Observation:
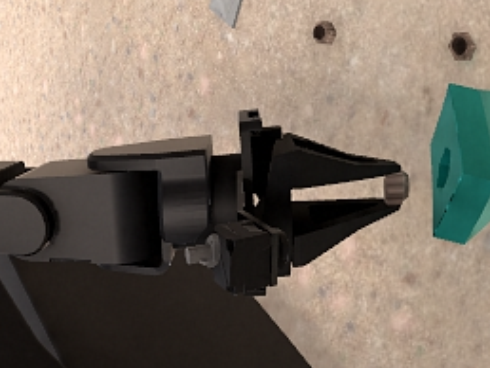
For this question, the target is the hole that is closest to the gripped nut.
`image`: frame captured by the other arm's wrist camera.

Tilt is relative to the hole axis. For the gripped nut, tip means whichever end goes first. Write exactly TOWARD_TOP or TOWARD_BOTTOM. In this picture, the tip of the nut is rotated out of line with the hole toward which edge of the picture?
TOWARD_TOP

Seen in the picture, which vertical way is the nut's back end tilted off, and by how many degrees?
Down, 14°

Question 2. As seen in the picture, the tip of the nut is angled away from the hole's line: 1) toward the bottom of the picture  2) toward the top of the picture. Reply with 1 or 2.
2

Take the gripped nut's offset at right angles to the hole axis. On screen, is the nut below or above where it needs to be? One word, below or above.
below

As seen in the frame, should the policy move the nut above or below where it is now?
Above
